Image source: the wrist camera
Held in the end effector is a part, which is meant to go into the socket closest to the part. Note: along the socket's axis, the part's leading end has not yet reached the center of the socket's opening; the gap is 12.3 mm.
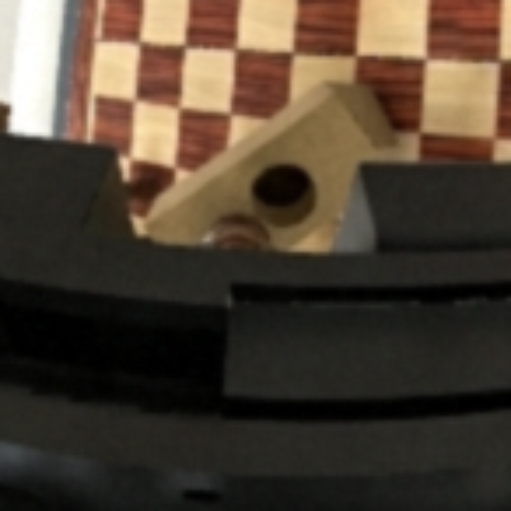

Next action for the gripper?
Shift the part 14.4 mm right and 9.4 mm closer to the camera. Then guide it straight in.

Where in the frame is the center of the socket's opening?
(283, 196)

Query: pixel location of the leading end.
(237, 242)

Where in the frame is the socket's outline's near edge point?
(281, 164)

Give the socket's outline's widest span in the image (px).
67

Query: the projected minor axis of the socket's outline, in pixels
63

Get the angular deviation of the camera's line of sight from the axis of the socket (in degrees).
16

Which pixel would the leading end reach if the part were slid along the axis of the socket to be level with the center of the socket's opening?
(237, 229)
